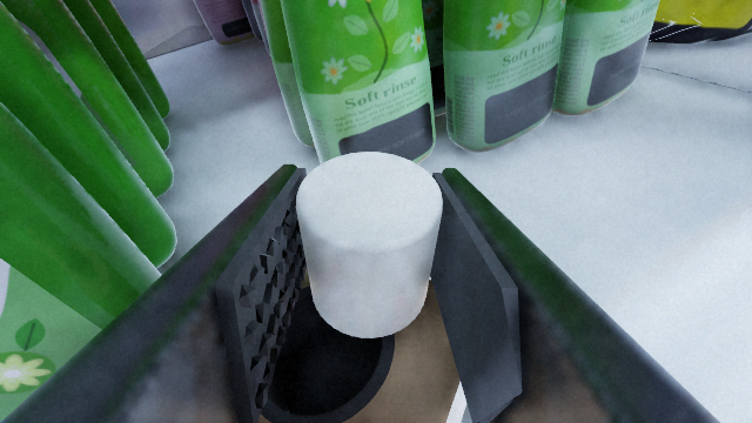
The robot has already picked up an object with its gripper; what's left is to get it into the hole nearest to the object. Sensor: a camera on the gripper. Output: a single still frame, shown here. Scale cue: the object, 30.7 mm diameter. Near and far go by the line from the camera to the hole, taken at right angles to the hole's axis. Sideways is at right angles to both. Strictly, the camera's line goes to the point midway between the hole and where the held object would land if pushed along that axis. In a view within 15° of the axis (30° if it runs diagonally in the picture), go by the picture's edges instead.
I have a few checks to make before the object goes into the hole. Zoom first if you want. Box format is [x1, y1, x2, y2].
[170, 73, 520, 423]
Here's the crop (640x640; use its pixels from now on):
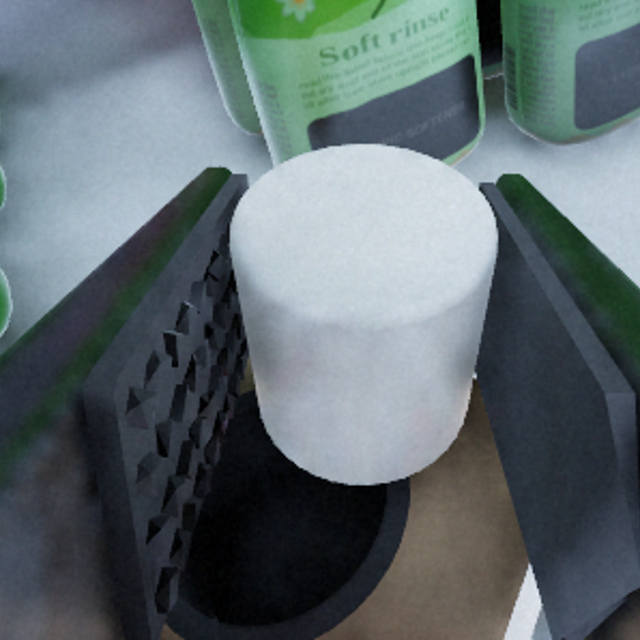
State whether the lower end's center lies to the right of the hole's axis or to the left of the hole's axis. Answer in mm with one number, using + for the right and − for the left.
18
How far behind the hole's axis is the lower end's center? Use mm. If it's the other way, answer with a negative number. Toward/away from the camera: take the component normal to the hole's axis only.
7
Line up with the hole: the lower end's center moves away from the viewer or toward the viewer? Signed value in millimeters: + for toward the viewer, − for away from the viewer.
7
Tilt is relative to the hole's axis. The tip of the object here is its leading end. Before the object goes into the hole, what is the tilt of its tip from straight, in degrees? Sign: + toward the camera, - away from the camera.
-5.7°
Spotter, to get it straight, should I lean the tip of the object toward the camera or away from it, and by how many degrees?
Toward the camera, 5.7°
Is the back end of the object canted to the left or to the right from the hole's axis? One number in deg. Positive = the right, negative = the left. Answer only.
9.0
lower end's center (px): [363, 389]
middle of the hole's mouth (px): [272, 497]
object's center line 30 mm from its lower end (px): [364, 242]
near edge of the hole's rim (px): [311, 610]
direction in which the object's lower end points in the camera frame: [-0.01, 0.72, 0.70]
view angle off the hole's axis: 31.7°
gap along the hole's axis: 4 mm
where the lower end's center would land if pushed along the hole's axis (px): [368, 404]
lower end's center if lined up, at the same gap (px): [264, 483]
